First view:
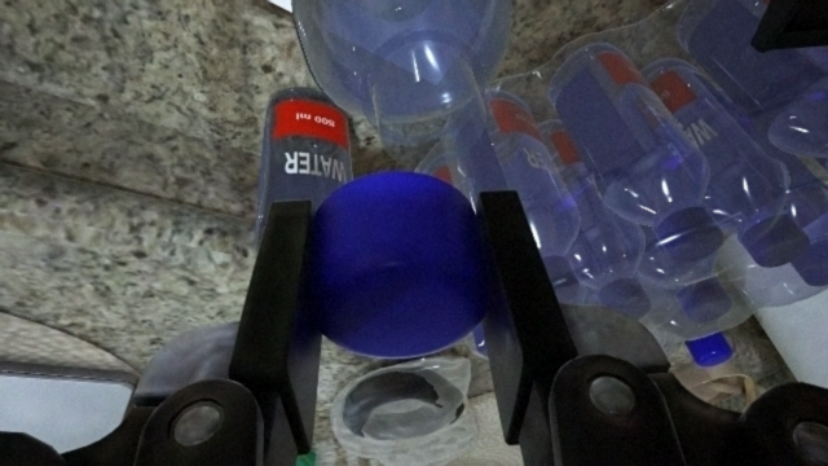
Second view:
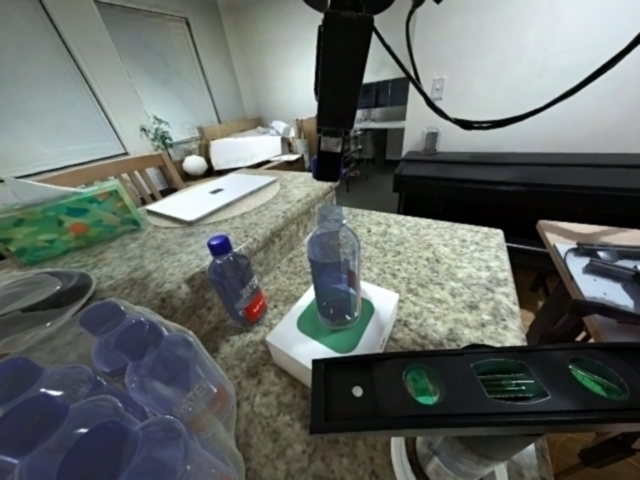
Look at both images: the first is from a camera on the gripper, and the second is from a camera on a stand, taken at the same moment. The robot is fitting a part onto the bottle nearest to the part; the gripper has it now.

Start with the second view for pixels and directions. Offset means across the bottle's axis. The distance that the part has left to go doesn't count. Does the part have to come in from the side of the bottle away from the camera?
Yes
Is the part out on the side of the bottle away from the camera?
Yes
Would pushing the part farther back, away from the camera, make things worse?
Yes
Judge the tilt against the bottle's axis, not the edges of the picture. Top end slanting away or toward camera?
away
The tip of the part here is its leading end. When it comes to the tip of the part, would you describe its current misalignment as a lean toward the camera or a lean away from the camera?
Toward
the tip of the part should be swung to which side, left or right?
right
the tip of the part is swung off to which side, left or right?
left
